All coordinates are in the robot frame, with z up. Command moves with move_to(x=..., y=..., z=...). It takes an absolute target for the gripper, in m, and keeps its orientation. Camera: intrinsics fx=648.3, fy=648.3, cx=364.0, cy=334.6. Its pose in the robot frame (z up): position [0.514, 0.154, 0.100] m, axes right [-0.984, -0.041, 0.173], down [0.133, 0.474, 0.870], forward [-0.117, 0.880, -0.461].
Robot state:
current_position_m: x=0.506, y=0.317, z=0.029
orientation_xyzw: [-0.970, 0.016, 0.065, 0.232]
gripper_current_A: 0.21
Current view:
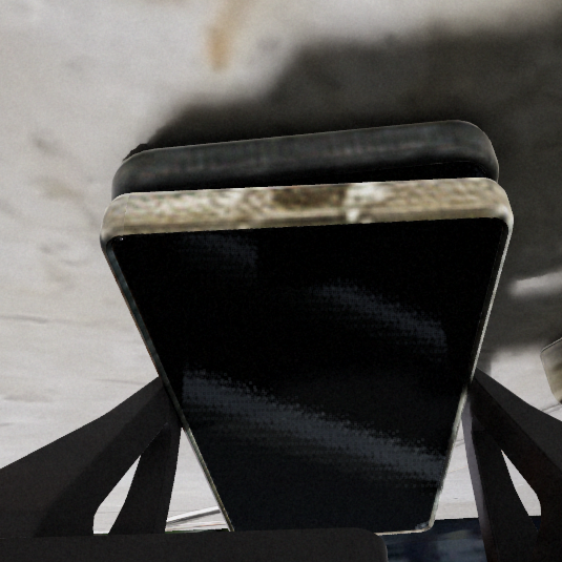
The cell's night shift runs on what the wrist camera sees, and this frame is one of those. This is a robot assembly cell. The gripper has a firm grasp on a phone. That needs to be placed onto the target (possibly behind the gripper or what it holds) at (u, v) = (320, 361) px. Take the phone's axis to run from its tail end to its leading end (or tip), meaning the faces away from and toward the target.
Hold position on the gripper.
move_to(x=0.506, y=0.317, z=0.029)

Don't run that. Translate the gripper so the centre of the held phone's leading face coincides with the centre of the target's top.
move_to(x=0.505, y=0.322, z=0.012)

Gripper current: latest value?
0.21 A
